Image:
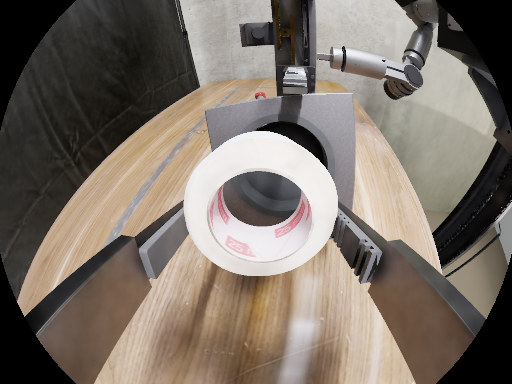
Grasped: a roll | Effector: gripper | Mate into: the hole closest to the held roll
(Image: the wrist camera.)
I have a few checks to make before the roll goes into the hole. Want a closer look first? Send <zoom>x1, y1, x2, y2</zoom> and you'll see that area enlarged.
<zoom>210, 80, 400, 270</zoom>
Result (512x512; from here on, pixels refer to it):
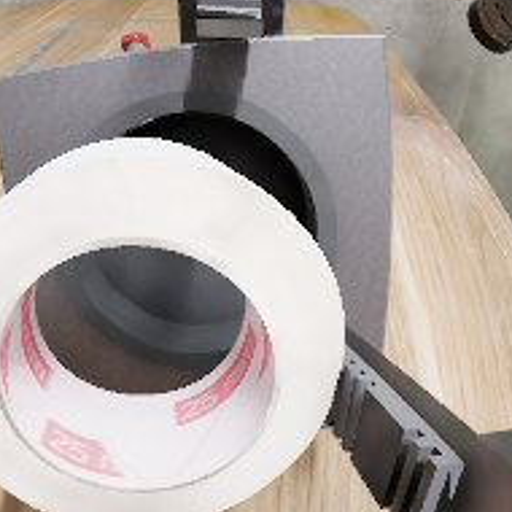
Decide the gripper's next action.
Swing the roll's rear end 9 degrees left and 3 degrees away from the camera, pivoting on its leading end. Shift the roll 7.2 mm right and 6.6 mm towards the camera. Then guide it straight in.
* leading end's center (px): [133, 304]
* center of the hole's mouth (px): [190, 241]
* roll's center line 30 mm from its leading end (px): [131, 384]
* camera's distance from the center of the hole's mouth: 12.9 cm
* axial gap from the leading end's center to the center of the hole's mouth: 33.9 mm
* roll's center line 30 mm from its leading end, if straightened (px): [96, 383]
